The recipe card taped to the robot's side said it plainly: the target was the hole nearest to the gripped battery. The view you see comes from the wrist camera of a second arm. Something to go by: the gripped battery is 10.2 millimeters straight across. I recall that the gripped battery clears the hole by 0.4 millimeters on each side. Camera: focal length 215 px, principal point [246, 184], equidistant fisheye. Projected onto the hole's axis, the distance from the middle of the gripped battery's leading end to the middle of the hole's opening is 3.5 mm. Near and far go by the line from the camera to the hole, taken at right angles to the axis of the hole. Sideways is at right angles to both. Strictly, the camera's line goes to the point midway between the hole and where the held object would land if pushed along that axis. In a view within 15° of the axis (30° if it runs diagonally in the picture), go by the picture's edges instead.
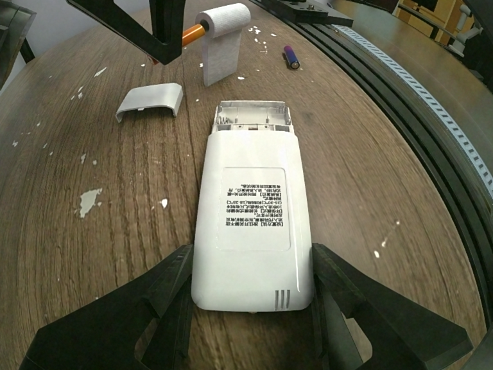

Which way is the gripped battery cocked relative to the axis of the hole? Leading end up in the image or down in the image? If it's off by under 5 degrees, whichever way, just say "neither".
up
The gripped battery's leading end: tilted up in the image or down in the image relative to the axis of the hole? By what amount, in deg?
up, 8 degrees
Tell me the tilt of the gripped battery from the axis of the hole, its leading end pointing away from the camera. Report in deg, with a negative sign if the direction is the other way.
-8
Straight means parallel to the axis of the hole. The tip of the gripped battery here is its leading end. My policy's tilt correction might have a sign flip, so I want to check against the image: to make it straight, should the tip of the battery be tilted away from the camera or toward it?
The tip should be tilted away from the camera.
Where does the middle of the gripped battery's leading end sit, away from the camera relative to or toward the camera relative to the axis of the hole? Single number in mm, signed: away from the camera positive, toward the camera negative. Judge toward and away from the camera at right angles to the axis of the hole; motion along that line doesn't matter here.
0.3
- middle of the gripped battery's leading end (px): [201, 29]
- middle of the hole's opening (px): [204, 26]
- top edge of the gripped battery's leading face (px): [198, 23]
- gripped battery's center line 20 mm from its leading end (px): [178, 42]
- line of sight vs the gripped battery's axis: 63 degrees
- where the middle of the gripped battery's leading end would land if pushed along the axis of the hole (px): [205, 28]
